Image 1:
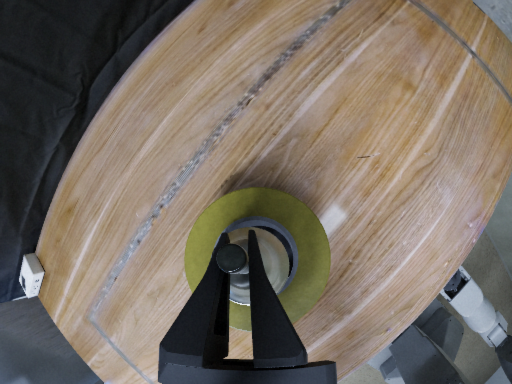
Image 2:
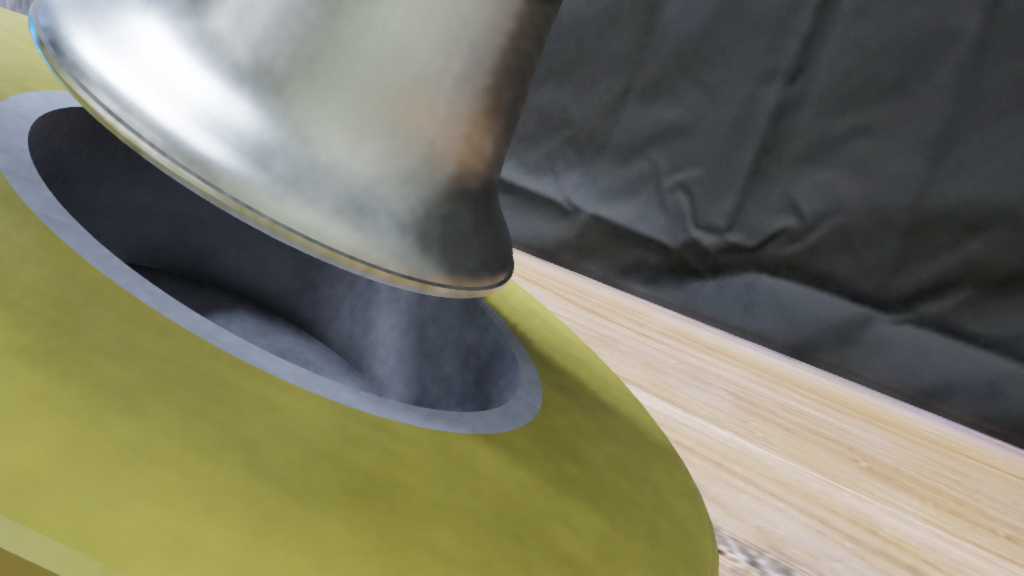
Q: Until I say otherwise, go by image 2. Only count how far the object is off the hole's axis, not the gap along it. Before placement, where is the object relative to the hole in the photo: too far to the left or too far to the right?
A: It's too far to the left.
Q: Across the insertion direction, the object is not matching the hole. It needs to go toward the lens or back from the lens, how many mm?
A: Toward the lens, 2.6 mm.
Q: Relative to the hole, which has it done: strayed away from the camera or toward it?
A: away
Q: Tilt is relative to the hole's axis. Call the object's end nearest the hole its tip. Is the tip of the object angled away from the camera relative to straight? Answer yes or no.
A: yes
